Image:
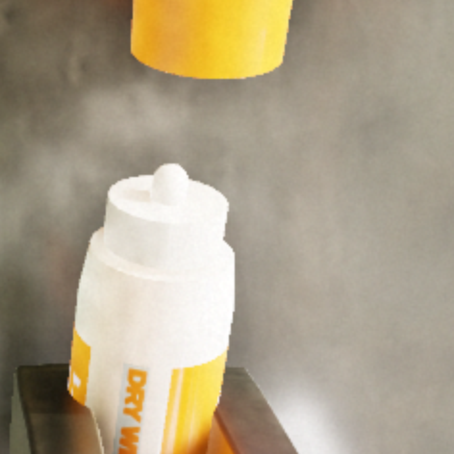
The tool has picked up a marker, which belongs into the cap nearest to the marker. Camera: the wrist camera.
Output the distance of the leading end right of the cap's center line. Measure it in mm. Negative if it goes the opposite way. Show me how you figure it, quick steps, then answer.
Leading end at [172, 164], cap at [206, 52]
Gap along the axis ≈ 11.5 mm
Pushed straight in, it lands at [183, 61]
Its miss has a component of 22.0 px left
Scale that way ≈ 9.94 px/mm
Offset = 22.0 / 9.94 = 2.2 mm
So: -2.2
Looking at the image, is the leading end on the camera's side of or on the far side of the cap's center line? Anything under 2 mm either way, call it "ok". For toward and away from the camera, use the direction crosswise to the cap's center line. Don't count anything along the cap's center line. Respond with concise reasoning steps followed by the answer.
Leading end at [172, 164], cap at [206, 52]
Gap along the axis ≈ 11.5 mm
Pushed straight in, it lands at [183, 61]
Its miss has a component of 11.2 px towards the camera
Scale that way ≈ 3.35 px/mm
Offset = 11.2 / 3.35 = 3.3 mm
So: Camera's side
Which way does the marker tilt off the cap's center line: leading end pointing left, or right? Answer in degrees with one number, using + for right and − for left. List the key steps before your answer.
Leading end at [172, 164]
30 mm back along its center line: [140, 404]
If it were straight, that would be at [148, 400]
The difference has a component of 7.0 px left
At about 8.74 px/mm, that's 7.0 / 8.74 = 0.8 mm
Its tail end leans asin(0.8 / 30) = 2° that way, so its leading end points right
So: 2
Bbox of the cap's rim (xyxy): [137, 30, 274, 76]
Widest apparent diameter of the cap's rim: 137 px
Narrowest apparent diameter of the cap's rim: 46 px
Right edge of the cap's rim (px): [275, 57]
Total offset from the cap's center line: 4.0 mm
